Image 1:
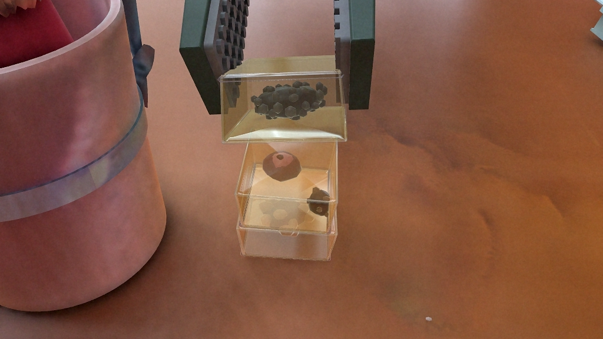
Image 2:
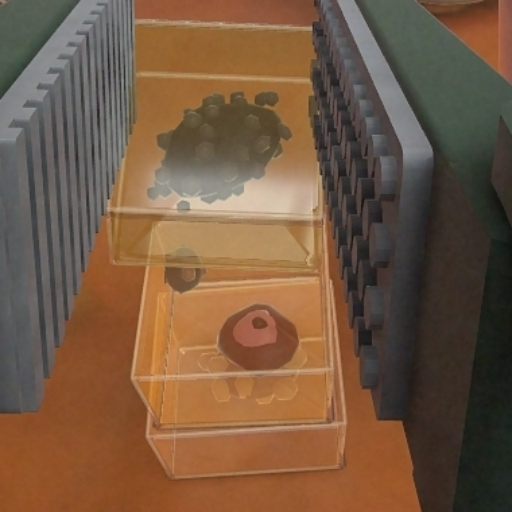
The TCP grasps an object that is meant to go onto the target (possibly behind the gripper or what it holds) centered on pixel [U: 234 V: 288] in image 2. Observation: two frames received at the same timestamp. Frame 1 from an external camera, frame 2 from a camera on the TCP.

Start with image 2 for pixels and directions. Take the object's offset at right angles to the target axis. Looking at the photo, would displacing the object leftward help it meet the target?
Yes

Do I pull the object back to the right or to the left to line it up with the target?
left

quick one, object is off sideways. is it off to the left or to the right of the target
to the right

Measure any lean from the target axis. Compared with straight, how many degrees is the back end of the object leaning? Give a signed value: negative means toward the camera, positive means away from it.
-21°

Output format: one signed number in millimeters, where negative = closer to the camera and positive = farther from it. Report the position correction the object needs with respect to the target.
-6.7

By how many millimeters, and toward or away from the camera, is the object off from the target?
6.7 mm away from the camera.

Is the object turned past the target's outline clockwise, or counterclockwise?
clockwise

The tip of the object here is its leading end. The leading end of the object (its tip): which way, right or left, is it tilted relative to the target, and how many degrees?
Left, 4°

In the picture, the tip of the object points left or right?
left

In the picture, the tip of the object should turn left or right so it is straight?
right
